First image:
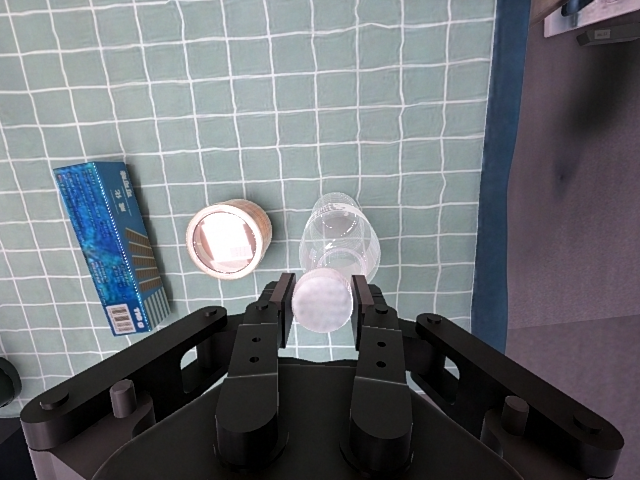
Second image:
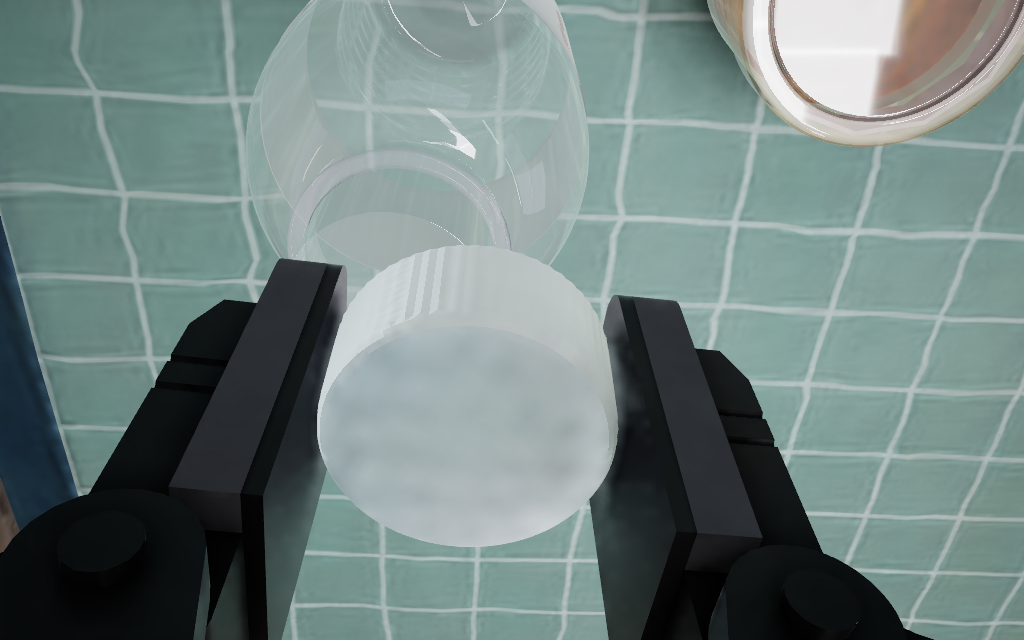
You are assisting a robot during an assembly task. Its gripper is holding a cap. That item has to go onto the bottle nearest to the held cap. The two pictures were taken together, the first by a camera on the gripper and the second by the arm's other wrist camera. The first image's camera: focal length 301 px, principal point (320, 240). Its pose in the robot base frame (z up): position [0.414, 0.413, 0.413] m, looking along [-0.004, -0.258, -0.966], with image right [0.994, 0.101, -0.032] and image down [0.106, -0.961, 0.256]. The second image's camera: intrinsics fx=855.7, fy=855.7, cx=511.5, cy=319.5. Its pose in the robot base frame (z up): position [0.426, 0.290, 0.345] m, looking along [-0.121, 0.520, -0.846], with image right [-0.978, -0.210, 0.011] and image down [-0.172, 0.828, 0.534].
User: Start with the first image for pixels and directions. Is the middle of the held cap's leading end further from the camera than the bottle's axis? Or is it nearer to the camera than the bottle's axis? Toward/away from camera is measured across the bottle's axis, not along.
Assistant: Further
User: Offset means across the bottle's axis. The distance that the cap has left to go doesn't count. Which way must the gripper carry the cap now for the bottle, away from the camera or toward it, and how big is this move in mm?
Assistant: Toward the camera, 1.7 mm.
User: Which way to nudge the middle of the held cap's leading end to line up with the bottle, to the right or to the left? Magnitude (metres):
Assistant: 0.0108 m right
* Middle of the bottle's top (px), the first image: (342, 280)
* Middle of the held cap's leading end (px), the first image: (322, 294)
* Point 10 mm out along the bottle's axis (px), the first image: (342, 287)
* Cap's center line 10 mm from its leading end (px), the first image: (322, 302)
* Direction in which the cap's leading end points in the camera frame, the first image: [0.02, -0.26, 0.97]
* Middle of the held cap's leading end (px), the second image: (472, 365)
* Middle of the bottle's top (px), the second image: (389, 306)
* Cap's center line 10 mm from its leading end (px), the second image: (468, 421)
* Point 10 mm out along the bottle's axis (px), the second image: (379, 350)
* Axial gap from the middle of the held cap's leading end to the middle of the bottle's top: 0.0143 m
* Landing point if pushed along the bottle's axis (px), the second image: (475, 299)
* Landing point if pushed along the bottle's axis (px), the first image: (323, 283)
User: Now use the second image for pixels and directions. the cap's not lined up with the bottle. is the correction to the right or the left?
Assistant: to the left
